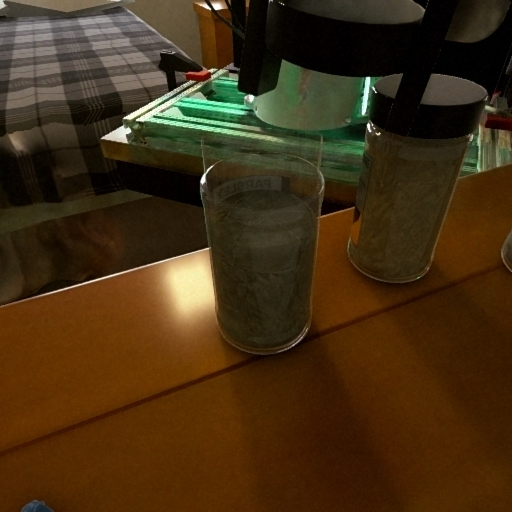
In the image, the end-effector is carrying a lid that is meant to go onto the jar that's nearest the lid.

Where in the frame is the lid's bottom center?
(337, 48)

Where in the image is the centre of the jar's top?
(262, 176)

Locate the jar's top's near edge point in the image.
(256, 210)

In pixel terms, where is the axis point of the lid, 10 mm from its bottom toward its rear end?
(345, 10)

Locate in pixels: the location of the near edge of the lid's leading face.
(341, 76)

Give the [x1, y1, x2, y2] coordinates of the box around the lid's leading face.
[264, 24, 412, 78]

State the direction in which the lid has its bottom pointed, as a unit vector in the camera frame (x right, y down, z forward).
[-0.08, 0.70, 0.71]

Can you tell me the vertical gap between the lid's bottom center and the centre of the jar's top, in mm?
38.7

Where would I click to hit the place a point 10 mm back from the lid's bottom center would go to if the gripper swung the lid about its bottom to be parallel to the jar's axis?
(341, 9)

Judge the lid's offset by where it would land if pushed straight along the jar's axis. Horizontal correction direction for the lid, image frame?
left

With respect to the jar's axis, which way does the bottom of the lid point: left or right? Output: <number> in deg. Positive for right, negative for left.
-6.3

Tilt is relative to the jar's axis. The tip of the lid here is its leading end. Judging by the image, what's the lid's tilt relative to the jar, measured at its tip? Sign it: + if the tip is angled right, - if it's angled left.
-6.3°

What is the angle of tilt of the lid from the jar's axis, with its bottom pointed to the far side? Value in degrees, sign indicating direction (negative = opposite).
5.6

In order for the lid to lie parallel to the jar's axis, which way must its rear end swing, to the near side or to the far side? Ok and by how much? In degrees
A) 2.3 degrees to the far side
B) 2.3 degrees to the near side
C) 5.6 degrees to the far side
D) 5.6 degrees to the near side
C

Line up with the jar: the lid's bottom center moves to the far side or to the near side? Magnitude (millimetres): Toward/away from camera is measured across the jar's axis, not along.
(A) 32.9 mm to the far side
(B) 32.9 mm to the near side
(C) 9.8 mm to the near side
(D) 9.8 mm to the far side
C

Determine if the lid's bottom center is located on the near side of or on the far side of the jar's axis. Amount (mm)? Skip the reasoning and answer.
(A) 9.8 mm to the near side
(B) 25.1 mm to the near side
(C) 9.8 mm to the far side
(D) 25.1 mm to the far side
C
